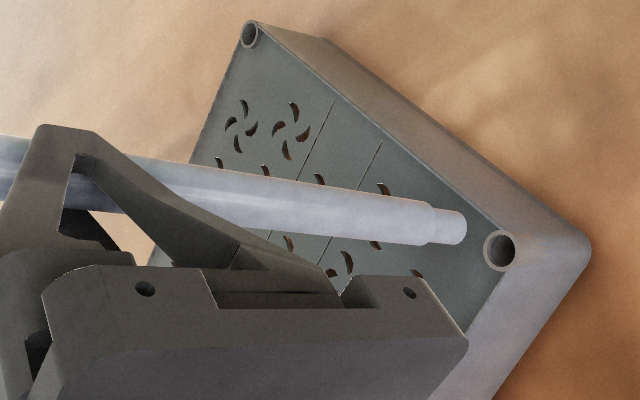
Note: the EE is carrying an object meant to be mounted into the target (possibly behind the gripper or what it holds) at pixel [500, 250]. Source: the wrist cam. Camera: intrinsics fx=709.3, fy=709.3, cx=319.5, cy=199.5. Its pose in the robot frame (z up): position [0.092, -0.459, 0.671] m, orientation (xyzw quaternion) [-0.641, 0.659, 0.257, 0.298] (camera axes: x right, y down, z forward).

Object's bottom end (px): (453,228)
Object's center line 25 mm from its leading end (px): (406,221)
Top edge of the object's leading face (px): (454,211)
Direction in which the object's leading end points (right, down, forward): [0.79, 0.11, 0.61]
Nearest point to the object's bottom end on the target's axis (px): (457,251)
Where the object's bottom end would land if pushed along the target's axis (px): (496,229)

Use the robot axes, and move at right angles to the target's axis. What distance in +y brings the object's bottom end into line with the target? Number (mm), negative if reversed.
-1.6

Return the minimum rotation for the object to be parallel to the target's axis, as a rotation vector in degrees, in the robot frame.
[6, -4, 0]

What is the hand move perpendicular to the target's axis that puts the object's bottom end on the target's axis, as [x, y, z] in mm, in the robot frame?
[-8.5, -1.6, 0.0]

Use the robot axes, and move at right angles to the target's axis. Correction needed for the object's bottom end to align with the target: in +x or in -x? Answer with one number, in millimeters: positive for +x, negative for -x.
-8.5

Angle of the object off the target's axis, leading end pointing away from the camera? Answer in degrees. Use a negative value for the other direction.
-6

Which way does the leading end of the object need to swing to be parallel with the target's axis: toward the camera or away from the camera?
Away

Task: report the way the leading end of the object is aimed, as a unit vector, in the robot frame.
[-0.07, -0.10, -0.99]

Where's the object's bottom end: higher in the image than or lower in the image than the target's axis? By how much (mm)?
8.5 mm higher

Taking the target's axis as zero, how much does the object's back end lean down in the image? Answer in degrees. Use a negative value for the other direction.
-4

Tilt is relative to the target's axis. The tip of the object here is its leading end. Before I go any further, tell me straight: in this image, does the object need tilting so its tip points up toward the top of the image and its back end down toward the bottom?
Yes

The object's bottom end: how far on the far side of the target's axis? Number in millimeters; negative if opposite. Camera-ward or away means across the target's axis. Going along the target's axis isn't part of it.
1.7

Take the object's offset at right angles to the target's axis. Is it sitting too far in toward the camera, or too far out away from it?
Too far out away from it
